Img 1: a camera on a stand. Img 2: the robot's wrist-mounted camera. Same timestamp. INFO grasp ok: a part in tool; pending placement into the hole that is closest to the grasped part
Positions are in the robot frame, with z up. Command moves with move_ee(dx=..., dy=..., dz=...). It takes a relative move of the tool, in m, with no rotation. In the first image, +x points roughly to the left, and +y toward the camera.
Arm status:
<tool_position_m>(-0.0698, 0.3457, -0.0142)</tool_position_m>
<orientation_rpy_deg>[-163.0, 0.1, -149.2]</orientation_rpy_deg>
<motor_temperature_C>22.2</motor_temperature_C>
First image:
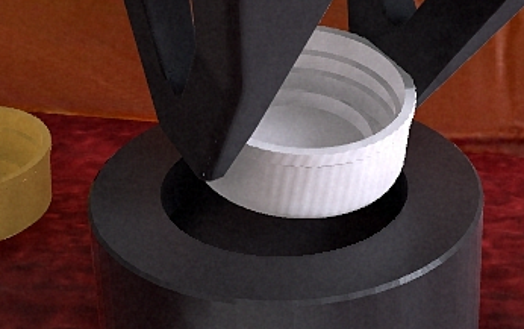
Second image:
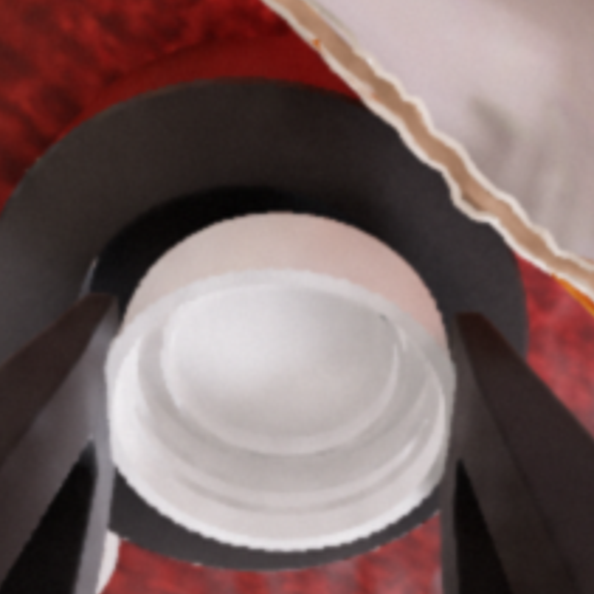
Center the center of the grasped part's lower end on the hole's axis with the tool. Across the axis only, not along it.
move_ee(dx=0.0022, dy=0.0043, dz=0.0000)
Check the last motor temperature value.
22.2 C
